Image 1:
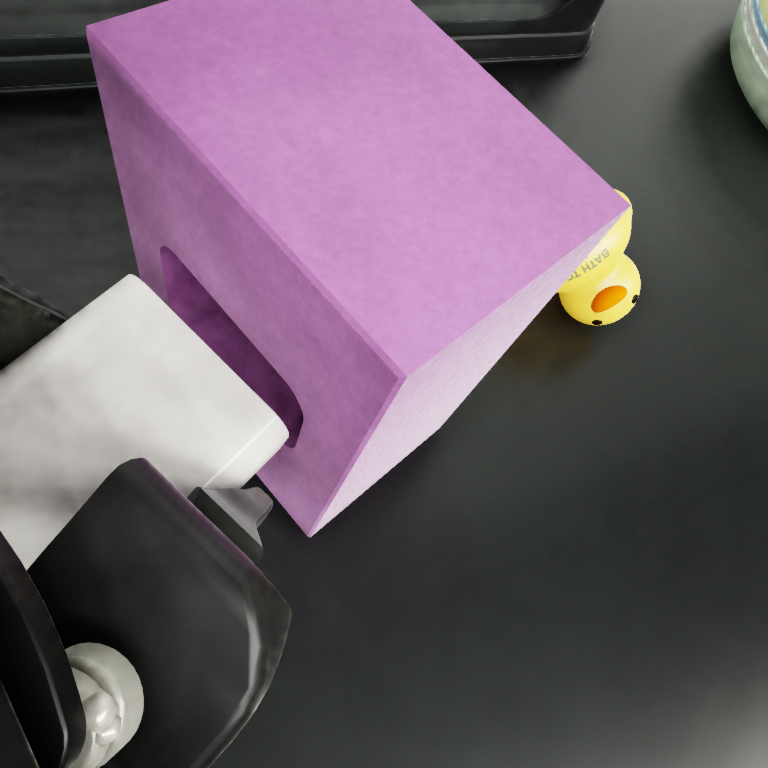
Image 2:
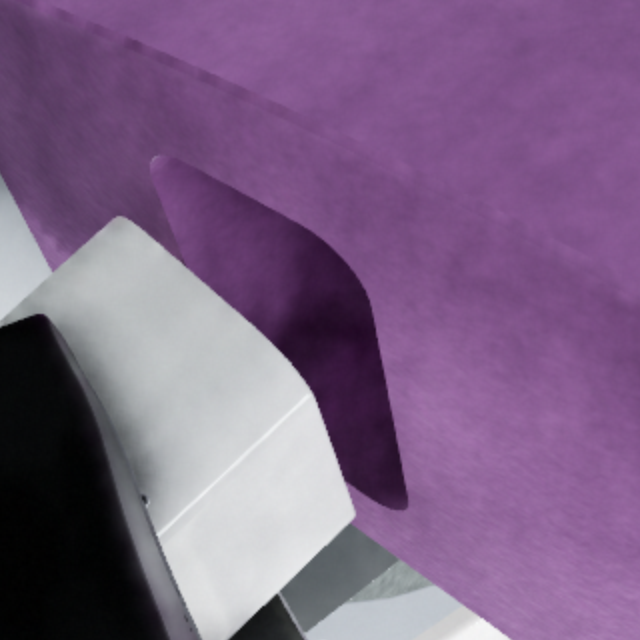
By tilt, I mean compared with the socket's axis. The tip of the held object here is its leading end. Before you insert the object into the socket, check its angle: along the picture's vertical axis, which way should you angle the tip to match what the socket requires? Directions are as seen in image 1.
Down
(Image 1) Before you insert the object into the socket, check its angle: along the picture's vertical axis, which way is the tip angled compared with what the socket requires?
Up
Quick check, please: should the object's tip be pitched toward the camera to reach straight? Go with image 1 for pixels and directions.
No
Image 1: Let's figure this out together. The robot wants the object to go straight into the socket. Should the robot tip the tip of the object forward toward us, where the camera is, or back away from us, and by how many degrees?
Back away from us, 2 degrees.
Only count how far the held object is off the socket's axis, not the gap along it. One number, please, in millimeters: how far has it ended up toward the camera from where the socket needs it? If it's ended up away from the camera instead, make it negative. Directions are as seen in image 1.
-1 mm
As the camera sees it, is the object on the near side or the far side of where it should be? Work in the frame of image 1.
the far side
